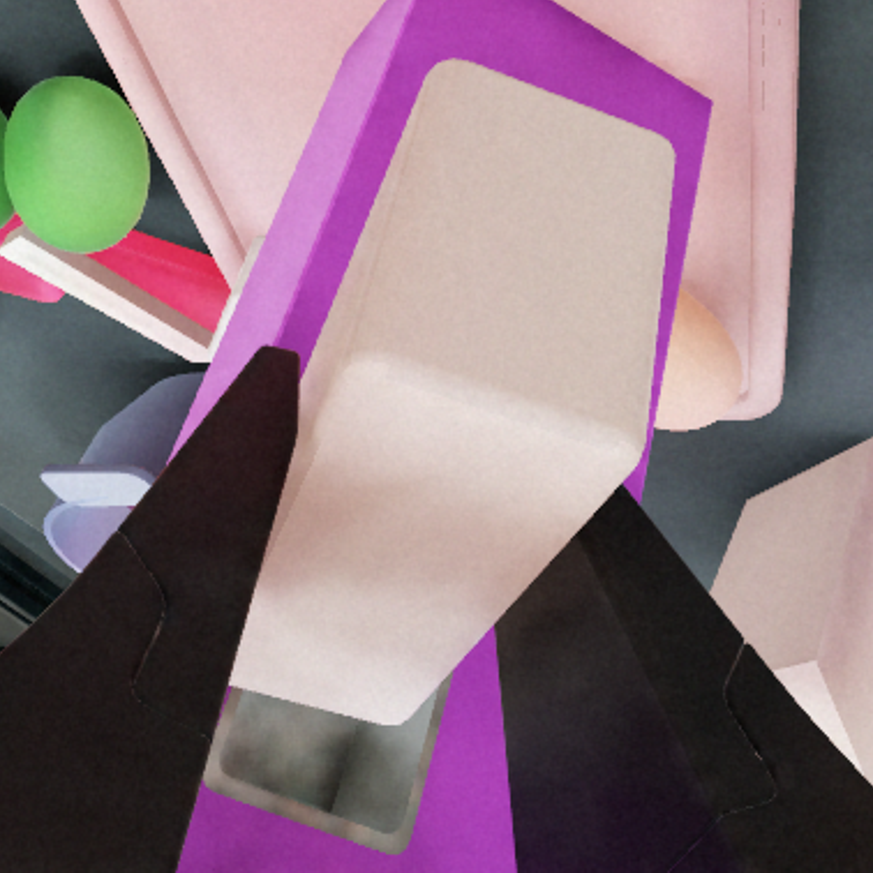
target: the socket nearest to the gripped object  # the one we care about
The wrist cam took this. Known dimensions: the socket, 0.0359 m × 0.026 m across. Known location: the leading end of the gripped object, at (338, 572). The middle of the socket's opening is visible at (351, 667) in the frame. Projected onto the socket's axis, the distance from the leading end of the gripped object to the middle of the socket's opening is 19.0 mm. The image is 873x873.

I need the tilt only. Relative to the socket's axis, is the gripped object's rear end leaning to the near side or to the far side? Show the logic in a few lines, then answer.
Leading end at (338, 572)
50 mm back along its center line: (462, 370)
If it were straight, that would be at (561, 449)
The difference has a component of 47.5 px to the near side
At about 8.82 px/mm, that's 47.5 / 8.82 = 5.4 mm
Its rear end leans asin(5.4 / 50) = 6° that way, so its leading end points to the far side
Answer: Near side
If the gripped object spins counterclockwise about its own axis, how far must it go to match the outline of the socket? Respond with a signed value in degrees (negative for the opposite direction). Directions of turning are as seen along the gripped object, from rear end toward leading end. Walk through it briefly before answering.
Across its leading end, its midline runs from (249, 545) to (426, 598)
Matched to the socket, that would run from (250, 541) to (425, 603)
So it's rolled about 3° counterclockwise
Answer: -3
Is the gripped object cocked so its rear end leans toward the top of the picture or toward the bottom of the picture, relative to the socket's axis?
Up
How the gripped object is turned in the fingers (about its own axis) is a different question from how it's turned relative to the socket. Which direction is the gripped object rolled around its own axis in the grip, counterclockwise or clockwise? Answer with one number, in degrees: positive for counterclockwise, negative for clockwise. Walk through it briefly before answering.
Across its leading end, its midline runs from (249, 545) to (426, 598)
Square in the fingers, that would run from (246, 556) to (427, 588)
So it's rolled about 7° clockwise
Answer: -7
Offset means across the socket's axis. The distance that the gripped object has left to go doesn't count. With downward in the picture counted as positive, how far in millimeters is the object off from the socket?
-11.2 mm
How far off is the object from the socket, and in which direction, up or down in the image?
11.2 mm up
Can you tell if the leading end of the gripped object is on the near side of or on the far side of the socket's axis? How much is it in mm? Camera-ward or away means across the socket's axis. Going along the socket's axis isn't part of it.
Near side, 6.1 mm
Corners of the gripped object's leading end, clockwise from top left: (286, 426), (451, 478), (398, 737), (208, 683)
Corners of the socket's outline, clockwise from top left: (308, 505), (466, 579), (397, 843), (214, 770)
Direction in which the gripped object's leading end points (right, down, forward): [-0.31, 0.58, 0.75]
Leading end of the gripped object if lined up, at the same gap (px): (415, 640)
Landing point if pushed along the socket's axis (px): (279, 605)
